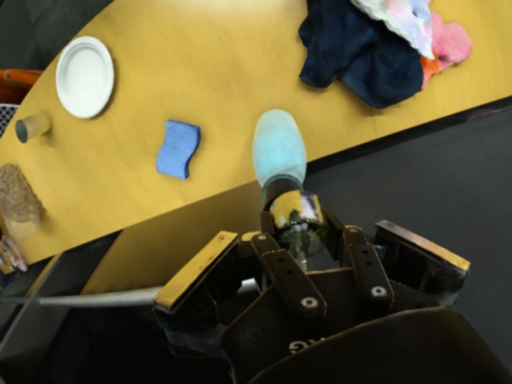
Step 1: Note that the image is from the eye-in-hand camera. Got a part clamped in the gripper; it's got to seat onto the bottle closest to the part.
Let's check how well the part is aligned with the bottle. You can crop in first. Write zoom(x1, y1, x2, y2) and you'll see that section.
zoom(220, 150, 360, 290)
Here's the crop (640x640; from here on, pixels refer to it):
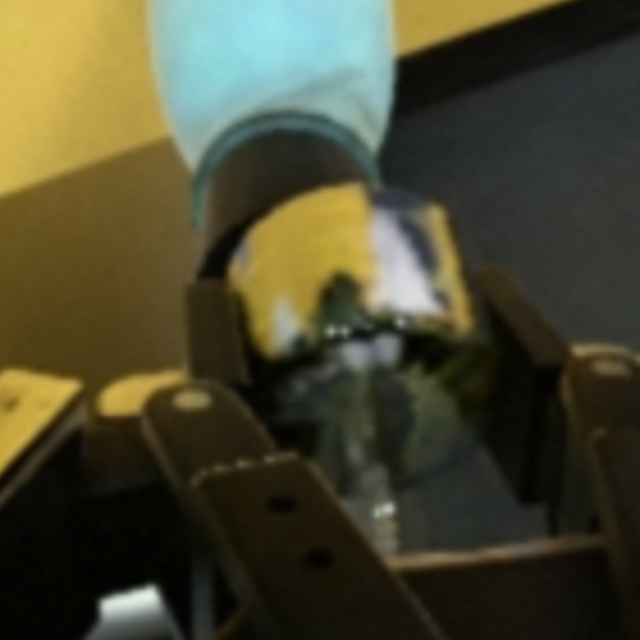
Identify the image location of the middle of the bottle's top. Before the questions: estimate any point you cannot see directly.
(294, 291)
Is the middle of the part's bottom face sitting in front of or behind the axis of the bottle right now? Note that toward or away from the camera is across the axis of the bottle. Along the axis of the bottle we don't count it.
in front
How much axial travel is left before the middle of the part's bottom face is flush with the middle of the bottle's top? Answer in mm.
10.0 mm
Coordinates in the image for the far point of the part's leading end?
(355, 364)
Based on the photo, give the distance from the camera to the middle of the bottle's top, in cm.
18.7 cm
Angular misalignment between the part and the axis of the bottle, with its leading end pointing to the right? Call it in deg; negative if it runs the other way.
-2
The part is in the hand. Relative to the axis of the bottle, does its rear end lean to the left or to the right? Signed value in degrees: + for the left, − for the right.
-2
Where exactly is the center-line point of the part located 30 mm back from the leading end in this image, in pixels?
(375, 423)
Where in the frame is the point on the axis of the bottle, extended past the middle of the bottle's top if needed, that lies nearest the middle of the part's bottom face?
(297, 326)
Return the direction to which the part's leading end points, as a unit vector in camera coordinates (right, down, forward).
[0.00, -0.60, 0.80]
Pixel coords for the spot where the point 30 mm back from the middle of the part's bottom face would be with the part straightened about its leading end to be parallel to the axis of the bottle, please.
(366, 406)
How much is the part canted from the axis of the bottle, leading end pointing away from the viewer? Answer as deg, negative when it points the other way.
-7
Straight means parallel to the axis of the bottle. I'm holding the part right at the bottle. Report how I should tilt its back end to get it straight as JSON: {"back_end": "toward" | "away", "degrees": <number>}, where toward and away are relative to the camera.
{"back_end": "toward", "degrees": 7}
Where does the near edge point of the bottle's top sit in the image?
(282, 206)
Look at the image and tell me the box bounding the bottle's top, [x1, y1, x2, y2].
[195, 207, 391, 366]
